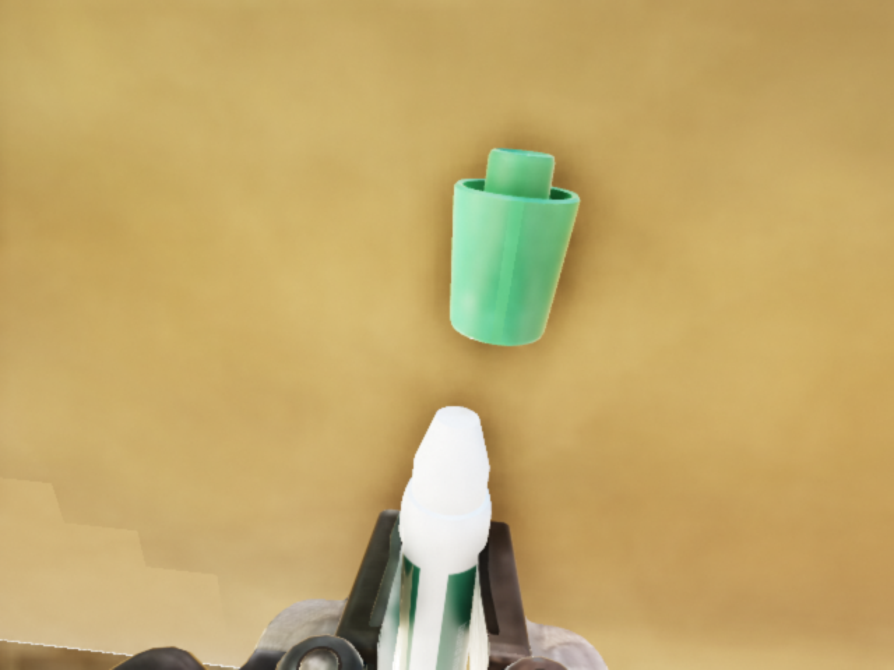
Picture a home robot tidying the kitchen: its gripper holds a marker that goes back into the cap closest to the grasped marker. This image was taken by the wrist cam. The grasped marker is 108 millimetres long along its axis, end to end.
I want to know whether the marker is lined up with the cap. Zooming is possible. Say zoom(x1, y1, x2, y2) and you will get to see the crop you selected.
zoom(180, 210, 640, 670)
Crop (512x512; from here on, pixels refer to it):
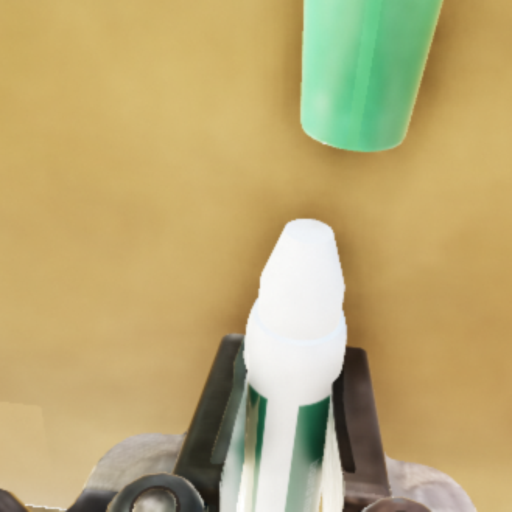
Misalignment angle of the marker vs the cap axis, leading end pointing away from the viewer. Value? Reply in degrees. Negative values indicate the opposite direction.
4
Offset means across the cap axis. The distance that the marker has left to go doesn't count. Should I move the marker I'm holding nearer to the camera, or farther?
I should move it farther.
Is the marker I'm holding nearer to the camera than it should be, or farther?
It's nearer than it should be.
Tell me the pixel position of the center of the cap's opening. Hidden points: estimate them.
(352, 129)
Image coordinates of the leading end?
(309, 230)
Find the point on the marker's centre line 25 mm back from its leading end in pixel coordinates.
(293, 351)
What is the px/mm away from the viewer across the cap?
2.5
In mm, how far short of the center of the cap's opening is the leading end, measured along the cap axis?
18.0 mm
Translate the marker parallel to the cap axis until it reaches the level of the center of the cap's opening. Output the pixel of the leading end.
(321, 131)
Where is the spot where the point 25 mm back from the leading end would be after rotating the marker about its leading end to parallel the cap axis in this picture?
(294, 344)
